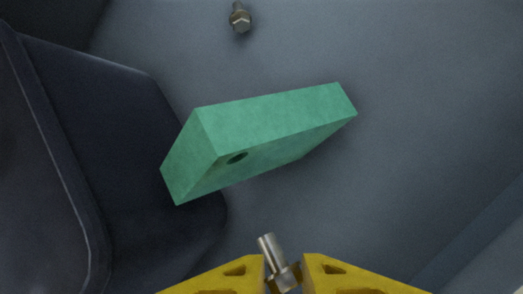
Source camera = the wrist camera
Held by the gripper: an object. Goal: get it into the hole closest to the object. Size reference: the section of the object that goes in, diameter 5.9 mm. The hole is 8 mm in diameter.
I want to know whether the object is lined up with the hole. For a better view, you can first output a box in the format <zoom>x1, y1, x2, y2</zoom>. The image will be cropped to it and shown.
<zoom>140, 94, 340, 294</zoom>
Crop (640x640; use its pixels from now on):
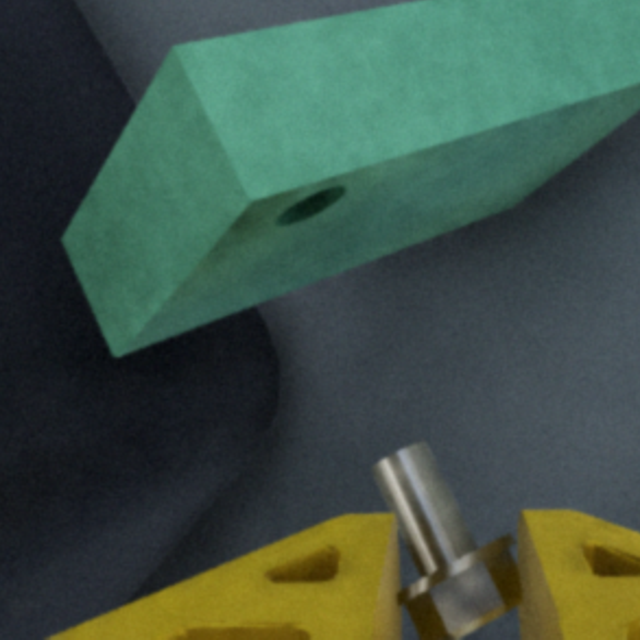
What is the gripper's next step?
Swing the object's rear end 8 degrees away from the camera, pivoting on its leading end. Move the object 3 mm right and 3 mm toward the camera. Then slide it straight in.
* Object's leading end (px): [398, 455]
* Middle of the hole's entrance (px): [311, 206]
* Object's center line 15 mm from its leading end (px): [471, 606]
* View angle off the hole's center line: 76 degrees
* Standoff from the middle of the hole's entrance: 25 mm
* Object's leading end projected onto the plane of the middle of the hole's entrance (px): [283, 228]
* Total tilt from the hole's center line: 8 degrees
